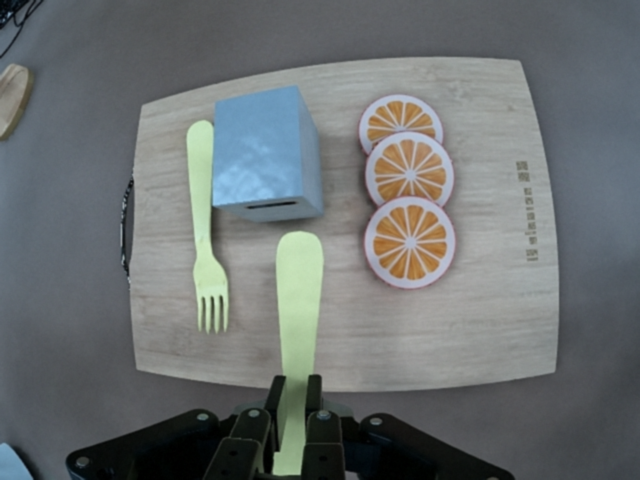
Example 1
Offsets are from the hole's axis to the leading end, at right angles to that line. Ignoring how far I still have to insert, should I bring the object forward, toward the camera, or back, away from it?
I should bring it back.

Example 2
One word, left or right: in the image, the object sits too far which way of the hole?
right

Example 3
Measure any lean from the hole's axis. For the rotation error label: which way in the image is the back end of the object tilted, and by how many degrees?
Left, 3.1°

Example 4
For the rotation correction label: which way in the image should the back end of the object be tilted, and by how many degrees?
Right, 3.1°

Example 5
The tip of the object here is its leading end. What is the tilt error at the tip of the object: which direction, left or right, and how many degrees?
Right, 3.1°
